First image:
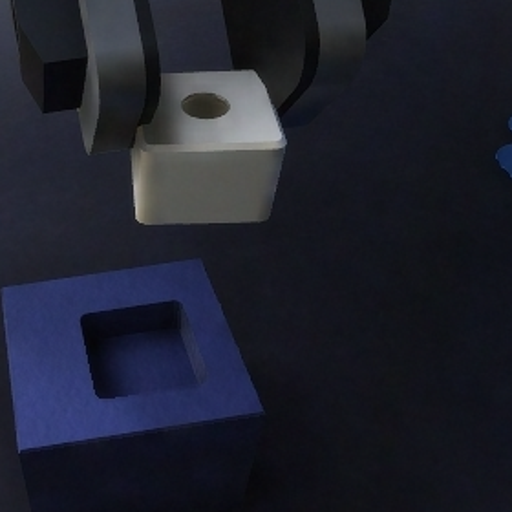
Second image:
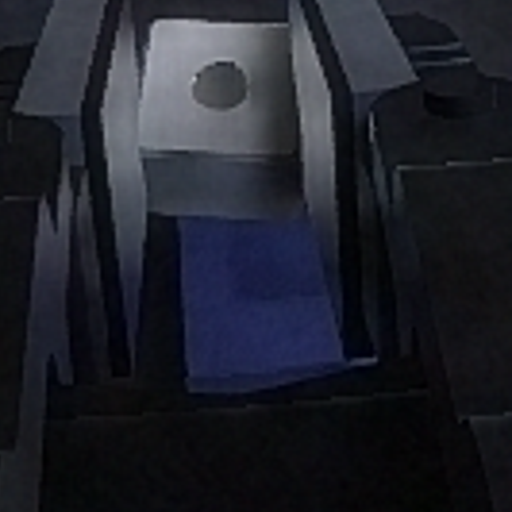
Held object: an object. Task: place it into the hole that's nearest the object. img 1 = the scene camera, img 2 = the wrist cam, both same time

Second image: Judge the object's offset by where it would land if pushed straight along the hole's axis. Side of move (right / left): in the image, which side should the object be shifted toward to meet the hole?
Right
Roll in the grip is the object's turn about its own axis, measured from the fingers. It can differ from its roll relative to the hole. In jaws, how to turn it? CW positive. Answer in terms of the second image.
-9°
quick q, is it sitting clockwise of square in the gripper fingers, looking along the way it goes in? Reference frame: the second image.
yes
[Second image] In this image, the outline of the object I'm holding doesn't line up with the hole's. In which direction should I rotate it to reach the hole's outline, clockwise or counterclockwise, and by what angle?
Counterclockwise, 9°.
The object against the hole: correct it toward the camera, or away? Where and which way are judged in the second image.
away
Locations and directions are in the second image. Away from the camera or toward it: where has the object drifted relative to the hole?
Toward it
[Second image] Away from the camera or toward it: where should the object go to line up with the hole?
Away from it
